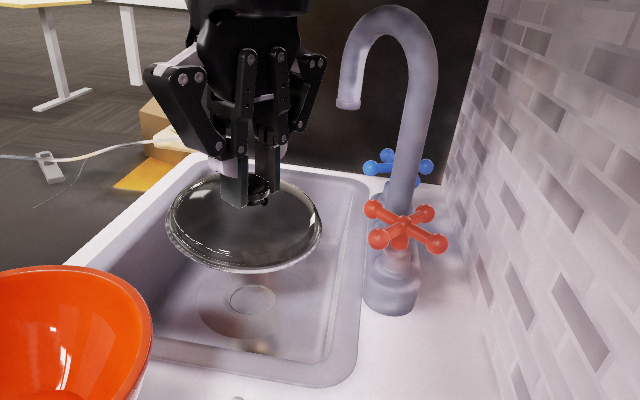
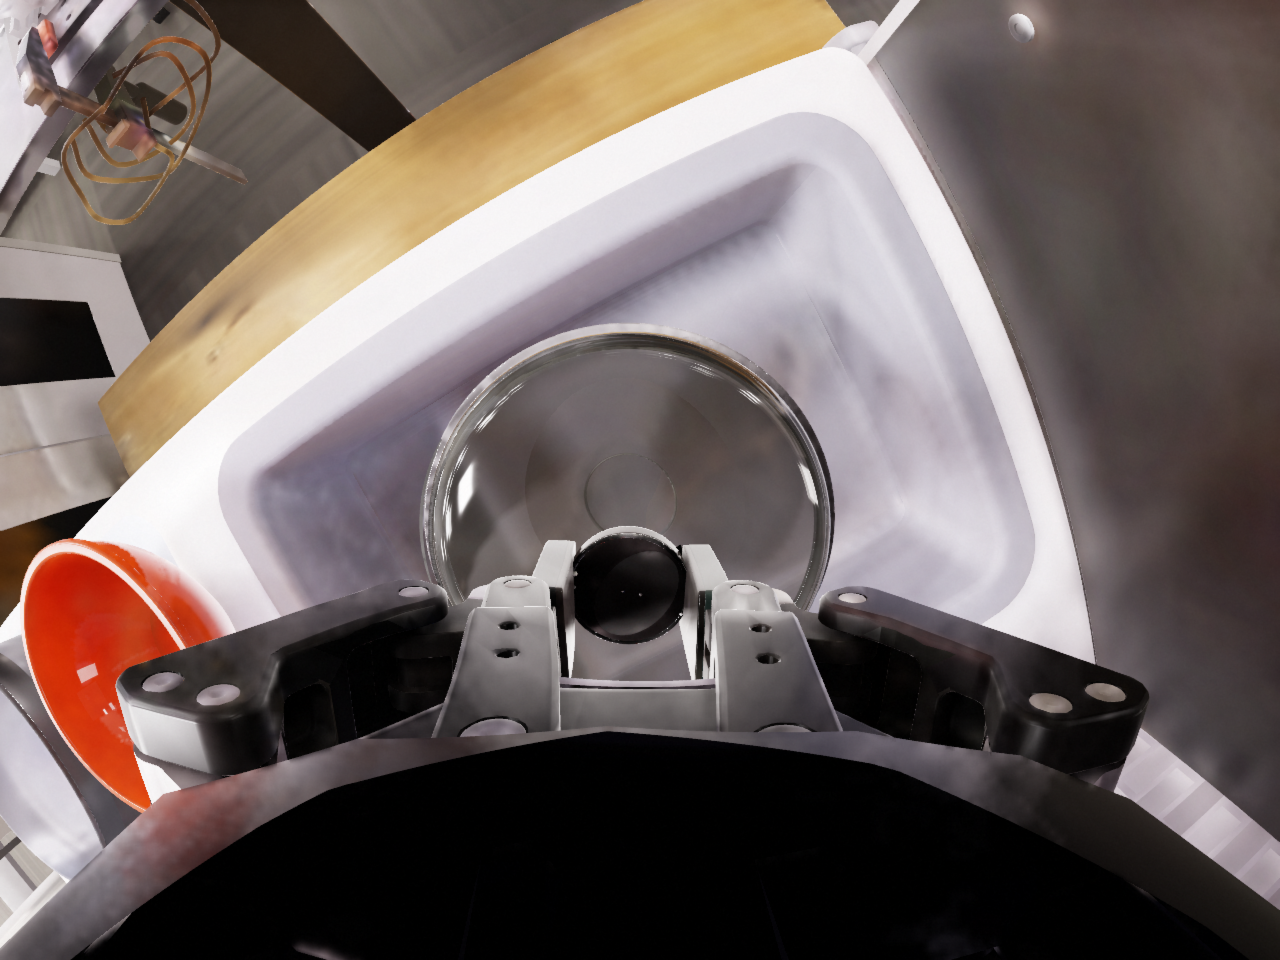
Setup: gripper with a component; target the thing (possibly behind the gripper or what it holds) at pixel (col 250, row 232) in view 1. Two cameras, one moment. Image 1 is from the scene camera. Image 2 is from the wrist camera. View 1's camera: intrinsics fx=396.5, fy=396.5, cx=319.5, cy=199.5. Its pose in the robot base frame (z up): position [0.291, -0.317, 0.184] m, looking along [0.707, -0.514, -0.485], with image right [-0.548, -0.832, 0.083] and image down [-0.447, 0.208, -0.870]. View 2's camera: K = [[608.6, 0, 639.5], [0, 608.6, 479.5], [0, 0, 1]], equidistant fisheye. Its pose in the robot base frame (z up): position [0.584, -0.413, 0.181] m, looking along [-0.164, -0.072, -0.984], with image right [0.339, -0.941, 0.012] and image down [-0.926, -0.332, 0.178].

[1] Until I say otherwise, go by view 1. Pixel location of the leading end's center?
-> (247, 221)
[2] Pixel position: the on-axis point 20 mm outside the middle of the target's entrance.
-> (250, 211)
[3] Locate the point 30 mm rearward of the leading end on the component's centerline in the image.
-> (249, 189)
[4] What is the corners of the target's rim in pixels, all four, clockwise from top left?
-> (209, 164), (356, 185), (331, 367), (59, 318)
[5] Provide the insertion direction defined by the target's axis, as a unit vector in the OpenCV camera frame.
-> [-0.08, 0.87, 0.49]
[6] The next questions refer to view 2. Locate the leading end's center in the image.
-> (629, 536)
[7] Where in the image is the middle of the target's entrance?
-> (632, 536)
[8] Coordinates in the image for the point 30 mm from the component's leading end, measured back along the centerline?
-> (628, 581)
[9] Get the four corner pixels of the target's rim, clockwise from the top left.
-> (242, 486), (826, 146), (1011, 569), (481, 831)
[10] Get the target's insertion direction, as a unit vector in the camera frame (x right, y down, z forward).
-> [-0.01, -0.18, 0.98]
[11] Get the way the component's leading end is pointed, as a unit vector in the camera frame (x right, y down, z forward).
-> [-0.01, -0.29, 0.96]
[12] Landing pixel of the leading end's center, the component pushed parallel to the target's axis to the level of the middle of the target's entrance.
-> (629, 527)
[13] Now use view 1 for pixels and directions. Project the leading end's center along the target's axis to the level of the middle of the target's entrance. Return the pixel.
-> (247, 231)
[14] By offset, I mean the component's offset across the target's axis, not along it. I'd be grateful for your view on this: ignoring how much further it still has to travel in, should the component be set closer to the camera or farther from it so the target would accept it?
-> closer
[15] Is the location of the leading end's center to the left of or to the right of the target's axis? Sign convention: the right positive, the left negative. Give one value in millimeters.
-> -2.8
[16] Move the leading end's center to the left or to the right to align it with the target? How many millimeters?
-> right, 2.8 mm
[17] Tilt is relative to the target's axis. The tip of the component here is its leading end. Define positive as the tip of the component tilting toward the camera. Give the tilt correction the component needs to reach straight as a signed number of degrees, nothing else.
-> 5
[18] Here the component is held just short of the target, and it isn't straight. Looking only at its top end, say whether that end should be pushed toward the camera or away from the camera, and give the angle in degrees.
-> Away from the camera, 5°
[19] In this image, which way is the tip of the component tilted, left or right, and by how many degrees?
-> Left, 4 degrees
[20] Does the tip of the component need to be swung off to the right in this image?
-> Yes.
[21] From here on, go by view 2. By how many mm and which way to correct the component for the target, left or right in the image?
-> 1.1 mm right
